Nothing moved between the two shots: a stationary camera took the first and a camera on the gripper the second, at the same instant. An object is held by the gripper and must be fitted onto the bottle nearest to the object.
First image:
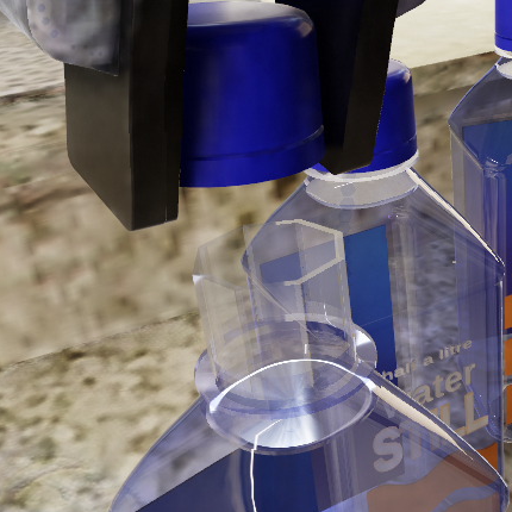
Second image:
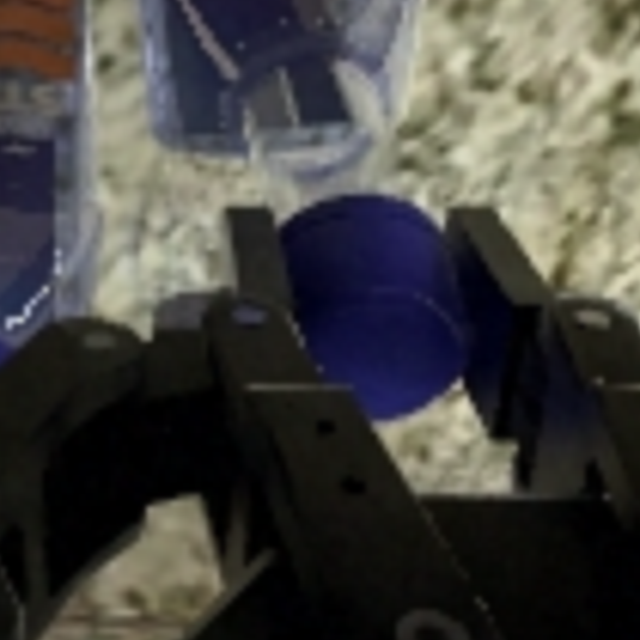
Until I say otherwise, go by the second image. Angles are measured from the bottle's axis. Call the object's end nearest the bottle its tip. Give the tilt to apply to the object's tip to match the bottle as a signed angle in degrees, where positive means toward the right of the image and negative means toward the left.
-5°
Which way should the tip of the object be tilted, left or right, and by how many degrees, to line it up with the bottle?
Left, 5 degrees
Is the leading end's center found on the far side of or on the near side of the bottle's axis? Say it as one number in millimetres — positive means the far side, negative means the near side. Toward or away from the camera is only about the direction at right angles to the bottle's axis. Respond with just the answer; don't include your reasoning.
6.7
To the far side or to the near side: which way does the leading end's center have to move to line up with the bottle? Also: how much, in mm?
6.7 mm to the near side
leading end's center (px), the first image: (226,156)
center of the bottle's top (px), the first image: (269,252)
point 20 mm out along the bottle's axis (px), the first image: (252,136)
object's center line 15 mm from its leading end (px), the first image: (216,62)
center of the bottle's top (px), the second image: (330,179)
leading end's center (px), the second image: (352,267)
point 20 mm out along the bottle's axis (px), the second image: (354,255)
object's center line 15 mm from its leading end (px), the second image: (364,333)
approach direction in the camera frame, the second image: [-0.08, -0.67, 0.74]
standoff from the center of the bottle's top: 15.6 mm
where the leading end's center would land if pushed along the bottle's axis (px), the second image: (334,209)
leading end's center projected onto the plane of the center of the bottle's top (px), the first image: (240,243)
